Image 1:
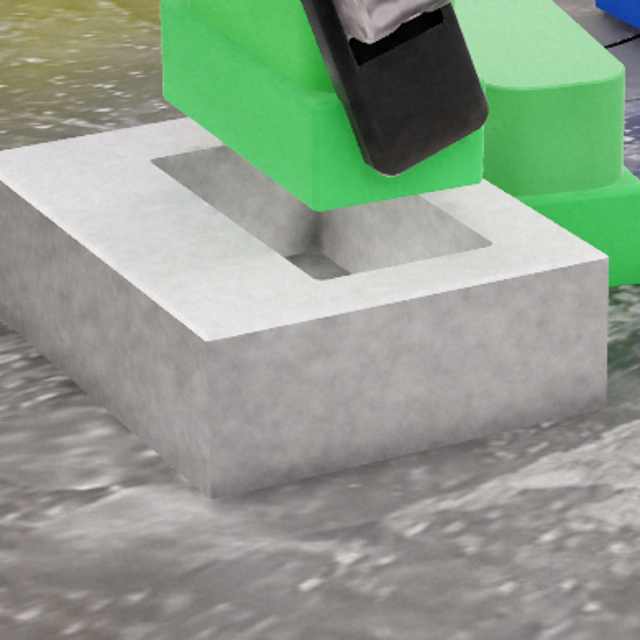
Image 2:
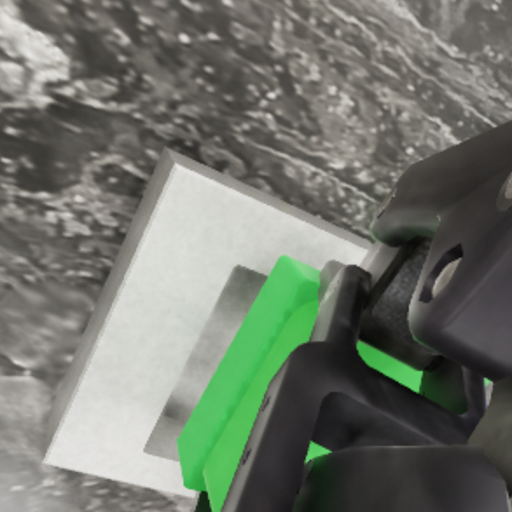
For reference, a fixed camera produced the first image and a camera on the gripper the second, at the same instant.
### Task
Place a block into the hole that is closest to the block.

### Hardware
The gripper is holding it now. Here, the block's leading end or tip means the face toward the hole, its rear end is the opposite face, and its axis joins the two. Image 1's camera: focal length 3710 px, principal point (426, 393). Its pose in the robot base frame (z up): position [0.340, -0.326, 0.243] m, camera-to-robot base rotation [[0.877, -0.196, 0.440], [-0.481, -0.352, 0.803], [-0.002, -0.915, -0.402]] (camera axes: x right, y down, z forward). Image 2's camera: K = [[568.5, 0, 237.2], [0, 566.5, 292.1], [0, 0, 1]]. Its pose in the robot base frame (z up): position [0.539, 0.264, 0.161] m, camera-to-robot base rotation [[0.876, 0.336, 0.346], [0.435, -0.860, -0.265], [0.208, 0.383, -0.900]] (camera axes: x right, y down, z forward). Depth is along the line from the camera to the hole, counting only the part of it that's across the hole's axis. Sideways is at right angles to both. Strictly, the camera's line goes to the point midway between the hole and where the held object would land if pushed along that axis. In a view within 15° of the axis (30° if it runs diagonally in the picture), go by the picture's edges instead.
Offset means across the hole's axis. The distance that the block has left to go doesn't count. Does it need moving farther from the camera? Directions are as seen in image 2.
Yes.
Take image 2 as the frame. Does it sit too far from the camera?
No.
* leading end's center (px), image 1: (318, 138)
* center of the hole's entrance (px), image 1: (316, 201)
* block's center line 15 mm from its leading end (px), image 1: (317, 55)
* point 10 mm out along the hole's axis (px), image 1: (315, 145)
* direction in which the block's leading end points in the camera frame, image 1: [-0.01, 0.91, 0.40]
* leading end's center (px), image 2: (273, 370)
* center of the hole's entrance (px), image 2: (237, 379)
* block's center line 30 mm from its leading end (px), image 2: (308, 436)
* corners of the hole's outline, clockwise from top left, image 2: (235, 263), (336, 303), (238, 477), (141, 452)
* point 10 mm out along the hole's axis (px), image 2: (244, 398)
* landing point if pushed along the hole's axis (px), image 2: (266, 358)
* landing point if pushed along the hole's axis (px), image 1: (318, 178)
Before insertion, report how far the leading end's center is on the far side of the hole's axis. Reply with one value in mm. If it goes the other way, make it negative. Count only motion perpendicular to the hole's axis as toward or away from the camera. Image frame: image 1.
+10.7
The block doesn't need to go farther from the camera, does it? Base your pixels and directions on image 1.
No, it doesn't.
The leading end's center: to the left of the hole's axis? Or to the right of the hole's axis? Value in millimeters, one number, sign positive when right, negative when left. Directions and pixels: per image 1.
+0.5
